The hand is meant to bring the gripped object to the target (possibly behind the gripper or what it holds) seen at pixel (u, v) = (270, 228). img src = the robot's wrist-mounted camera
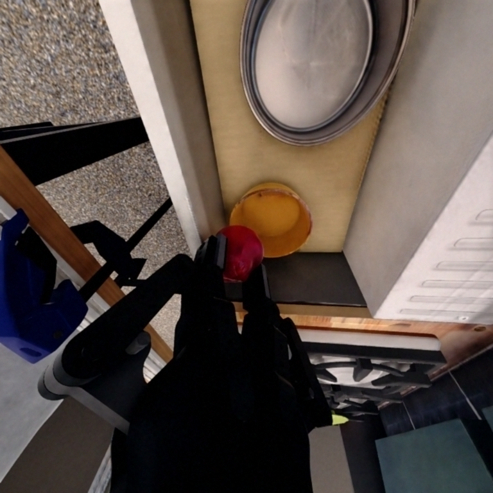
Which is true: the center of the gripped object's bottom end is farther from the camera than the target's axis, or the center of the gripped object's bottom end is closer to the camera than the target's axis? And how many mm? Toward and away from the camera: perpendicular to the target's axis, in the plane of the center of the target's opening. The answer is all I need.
farther, 4.2 mm

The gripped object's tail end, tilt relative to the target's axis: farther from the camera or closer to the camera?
closer

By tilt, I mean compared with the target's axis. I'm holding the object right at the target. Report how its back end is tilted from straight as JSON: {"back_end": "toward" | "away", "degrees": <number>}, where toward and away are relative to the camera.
{"back_end": "toward", "degrees": 5.2}

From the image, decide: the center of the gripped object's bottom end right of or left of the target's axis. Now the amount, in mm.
left, 28.8 mm

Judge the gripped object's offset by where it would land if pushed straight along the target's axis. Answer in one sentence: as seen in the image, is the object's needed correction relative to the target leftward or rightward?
Its needed correction is rightward.

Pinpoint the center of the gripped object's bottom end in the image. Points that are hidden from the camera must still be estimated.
(237,244)

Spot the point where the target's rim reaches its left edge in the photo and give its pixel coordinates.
(231,223)

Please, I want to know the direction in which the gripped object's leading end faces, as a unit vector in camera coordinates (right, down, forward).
[0.11, -0.57, 0.82]

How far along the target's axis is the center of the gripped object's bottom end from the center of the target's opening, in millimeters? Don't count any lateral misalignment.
27.0 mm

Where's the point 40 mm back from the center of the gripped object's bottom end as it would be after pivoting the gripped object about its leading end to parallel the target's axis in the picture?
(230,278)

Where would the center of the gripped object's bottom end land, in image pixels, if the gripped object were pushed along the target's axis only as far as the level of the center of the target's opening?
(241,228)
